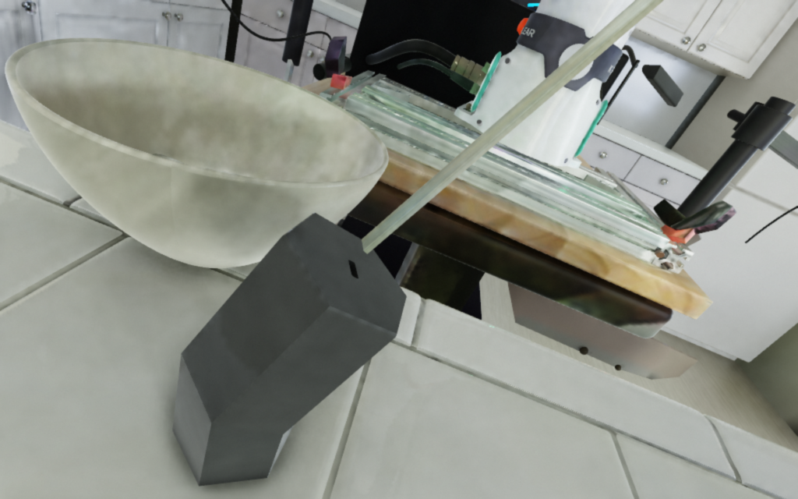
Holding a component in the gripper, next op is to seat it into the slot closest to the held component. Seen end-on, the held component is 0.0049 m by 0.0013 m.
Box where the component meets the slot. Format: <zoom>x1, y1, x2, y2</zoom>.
<zoom>290, 170, 450, 330</zoom>
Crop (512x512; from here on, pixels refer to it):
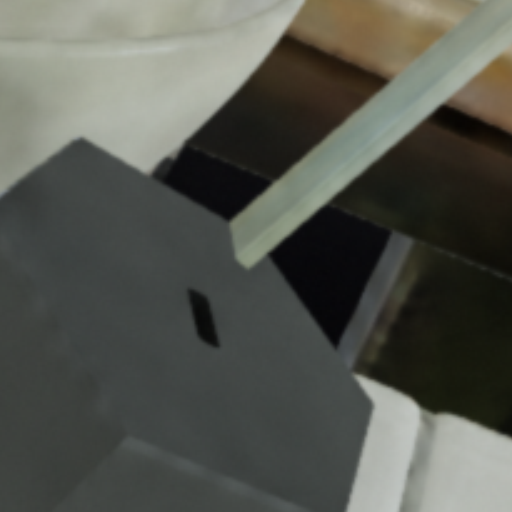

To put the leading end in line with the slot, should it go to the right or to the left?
right

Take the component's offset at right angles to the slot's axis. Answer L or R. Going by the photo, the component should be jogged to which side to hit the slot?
R

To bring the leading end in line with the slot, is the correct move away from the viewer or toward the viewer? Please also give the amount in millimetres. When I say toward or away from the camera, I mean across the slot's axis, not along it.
away, 1.6 mm

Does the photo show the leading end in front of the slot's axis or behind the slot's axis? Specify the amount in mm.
in front, 1.6 mm

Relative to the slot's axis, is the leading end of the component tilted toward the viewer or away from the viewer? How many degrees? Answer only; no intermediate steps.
toward, 4 deg

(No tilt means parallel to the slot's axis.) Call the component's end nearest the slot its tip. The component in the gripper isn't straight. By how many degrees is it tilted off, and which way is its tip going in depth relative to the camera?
4°, tip toward the camera

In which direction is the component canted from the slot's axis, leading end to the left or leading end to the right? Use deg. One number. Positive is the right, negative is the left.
-4

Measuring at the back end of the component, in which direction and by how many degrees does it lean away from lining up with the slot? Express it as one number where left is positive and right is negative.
-4°

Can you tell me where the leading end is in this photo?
[239, 244]

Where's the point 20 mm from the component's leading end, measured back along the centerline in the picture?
[466, 48]

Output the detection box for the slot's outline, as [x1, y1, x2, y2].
[186, 285, 220, 349]

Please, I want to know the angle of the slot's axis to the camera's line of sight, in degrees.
64 deg

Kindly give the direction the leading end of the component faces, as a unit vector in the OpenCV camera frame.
[-0.74, 0.62, 0.26]

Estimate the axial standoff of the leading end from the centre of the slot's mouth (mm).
6.5 mm

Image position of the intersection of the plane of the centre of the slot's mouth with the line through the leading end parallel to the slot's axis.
[178, 307]

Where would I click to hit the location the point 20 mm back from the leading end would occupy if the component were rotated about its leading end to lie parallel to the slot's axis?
[447, 32]
